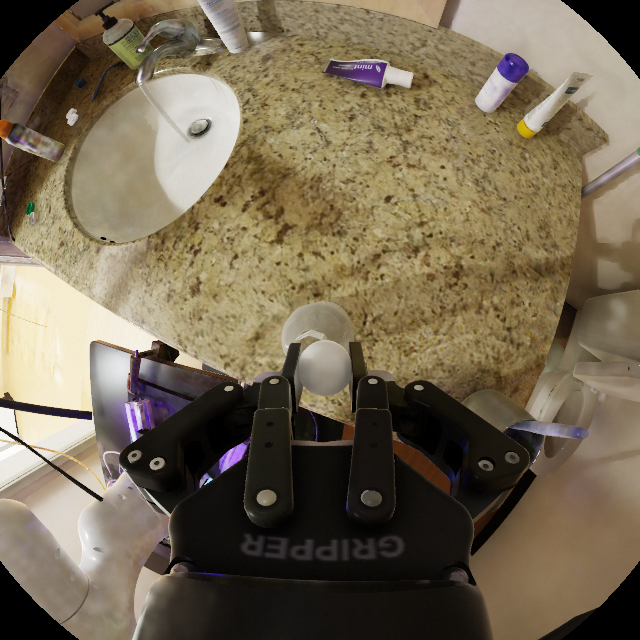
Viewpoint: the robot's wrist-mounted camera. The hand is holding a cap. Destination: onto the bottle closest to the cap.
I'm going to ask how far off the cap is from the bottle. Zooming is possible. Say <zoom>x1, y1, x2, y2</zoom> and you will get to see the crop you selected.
<zoom>240, 290, 380, 430</zoom>
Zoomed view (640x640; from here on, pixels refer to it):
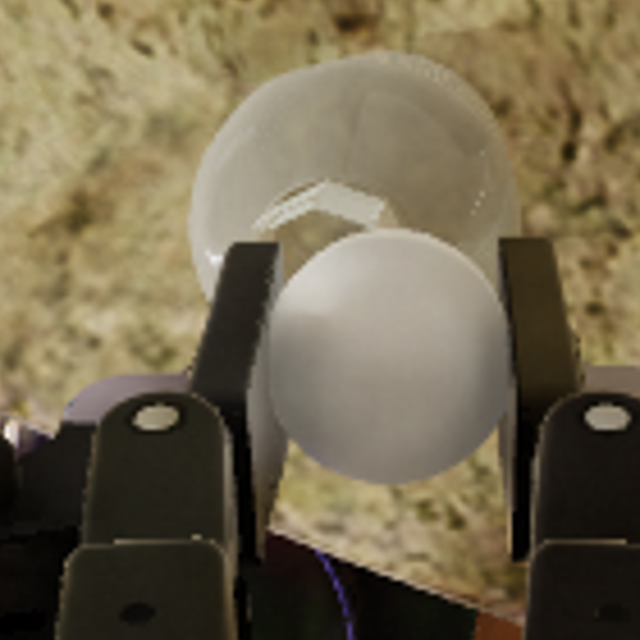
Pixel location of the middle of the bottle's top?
[319, 283]
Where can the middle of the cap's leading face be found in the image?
[391, 343]
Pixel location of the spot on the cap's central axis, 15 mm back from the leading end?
[388, 359]
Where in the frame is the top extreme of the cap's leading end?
[392, 227]
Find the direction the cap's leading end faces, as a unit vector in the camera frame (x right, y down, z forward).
[0.05, 0.04, 1.00]
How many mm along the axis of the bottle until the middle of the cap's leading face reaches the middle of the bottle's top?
Can't tell exactly from nearly end-on: probably 0 to 13 mm. A look from the side would settle it.
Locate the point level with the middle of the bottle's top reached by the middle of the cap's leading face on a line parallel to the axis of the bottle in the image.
[395, 324]
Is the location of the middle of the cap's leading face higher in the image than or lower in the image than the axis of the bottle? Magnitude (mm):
5.3 mm lower
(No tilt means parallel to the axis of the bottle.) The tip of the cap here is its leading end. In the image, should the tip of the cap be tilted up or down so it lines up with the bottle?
up
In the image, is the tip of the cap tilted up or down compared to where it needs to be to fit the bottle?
down
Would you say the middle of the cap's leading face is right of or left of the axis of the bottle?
Right
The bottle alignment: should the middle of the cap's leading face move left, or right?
Left
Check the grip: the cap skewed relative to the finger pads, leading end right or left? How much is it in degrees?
0 degrees
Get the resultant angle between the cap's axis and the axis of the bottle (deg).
7
